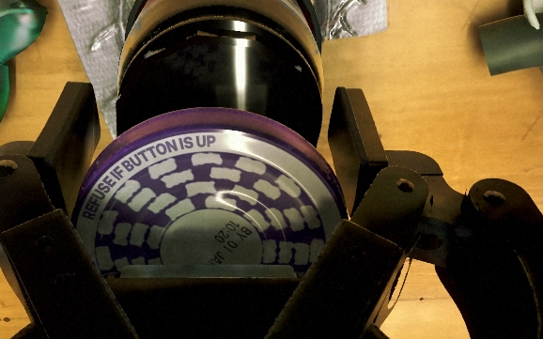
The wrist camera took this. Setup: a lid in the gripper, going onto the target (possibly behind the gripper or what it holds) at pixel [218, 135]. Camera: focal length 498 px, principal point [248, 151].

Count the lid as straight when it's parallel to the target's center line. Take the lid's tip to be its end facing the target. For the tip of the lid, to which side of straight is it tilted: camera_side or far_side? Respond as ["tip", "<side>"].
["tip", "far_side"]

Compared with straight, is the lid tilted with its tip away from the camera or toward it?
It's tilted with its tip away from the camera.

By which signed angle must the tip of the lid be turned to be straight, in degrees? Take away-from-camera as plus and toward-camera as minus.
-3.9°

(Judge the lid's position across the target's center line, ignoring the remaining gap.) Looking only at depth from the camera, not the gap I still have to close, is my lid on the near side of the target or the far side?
It's on the far side.
